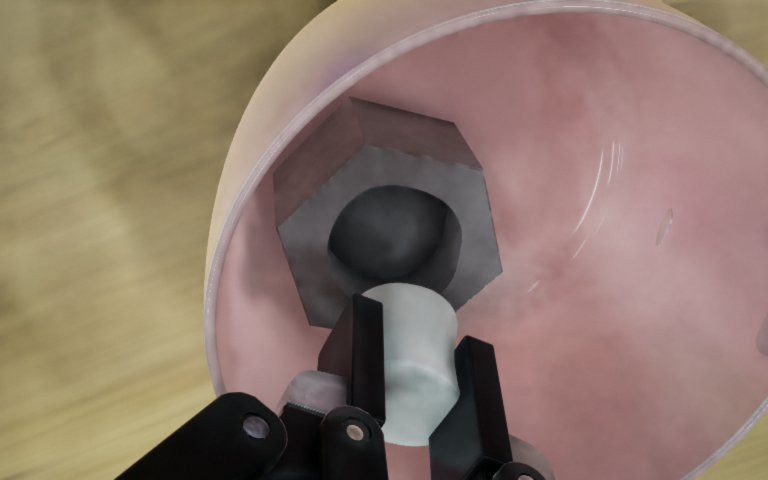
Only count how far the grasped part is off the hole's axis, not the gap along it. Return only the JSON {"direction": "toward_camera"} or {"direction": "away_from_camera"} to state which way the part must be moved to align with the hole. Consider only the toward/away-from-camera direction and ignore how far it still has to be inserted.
{"direction": "toward_camera"}
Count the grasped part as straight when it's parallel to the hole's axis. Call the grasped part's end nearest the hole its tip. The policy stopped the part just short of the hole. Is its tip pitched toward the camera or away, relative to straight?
Its tip is pitched toward the camera.
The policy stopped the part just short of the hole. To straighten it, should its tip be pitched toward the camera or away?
Its tip should be pitched away from the camera.
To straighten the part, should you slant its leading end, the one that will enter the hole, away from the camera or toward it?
away
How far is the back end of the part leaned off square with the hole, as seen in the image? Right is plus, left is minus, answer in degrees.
-12°
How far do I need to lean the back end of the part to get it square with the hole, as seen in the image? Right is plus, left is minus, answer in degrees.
12°
